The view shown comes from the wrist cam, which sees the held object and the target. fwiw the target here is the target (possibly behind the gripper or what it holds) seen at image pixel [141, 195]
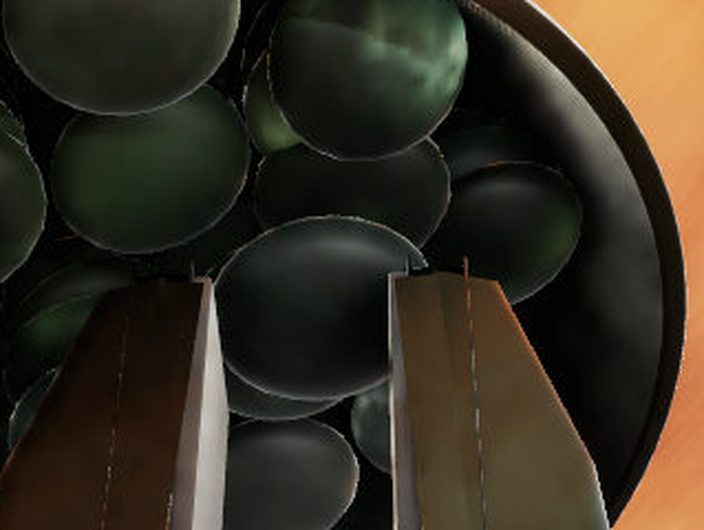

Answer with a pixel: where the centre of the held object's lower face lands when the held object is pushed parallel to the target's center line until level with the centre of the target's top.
[278, 176]
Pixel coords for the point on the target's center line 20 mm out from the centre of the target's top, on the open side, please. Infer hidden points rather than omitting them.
[170, 323]
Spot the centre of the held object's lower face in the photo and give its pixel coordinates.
[320, 297]
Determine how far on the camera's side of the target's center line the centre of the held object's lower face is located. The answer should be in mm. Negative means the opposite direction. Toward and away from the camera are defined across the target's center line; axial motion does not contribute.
-2.5
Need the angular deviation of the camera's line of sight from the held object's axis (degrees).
41.7°
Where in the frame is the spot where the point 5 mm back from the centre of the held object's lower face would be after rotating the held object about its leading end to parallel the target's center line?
[333, 332]
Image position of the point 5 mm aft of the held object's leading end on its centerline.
[327, 333]
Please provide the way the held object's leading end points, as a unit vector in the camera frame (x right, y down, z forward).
[-0.15, -0.62, 0.77]
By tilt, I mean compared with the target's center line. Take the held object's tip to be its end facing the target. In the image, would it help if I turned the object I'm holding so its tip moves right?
No
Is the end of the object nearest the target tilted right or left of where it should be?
right
